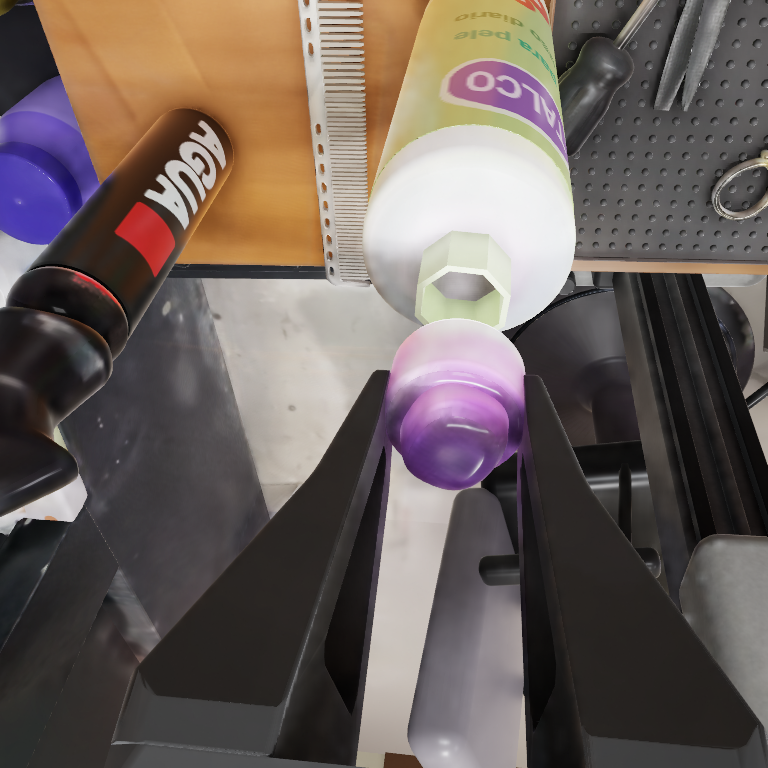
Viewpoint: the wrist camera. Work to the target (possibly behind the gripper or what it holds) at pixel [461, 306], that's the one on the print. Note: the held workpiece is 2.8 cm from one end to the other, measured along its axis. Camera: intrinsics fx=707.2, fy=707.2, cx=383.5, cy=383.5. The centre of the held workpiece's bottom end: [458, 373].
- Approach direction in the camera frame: [0.13, -0.68, 0.72]
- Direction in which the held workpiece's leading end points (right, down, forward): [0.14, -0.58, 0.80]
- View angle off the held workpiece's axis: 35 degrees
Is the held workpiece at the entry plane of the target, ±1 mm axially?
No
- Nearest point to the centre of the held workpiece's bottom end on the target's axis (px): [456, 363]
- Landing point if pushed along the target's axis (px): [462, 315]
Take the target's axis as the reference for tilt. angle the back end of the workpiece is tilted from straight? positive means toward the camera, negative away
+7°
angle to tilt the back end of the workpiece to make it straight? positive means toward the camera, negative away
-7°
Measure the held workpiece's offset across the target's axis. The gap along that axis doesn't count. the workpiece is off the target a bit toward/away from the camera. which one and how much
away, 3 mm
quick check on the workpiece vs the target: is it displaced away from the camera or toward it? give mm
away from the camera, 3 mm
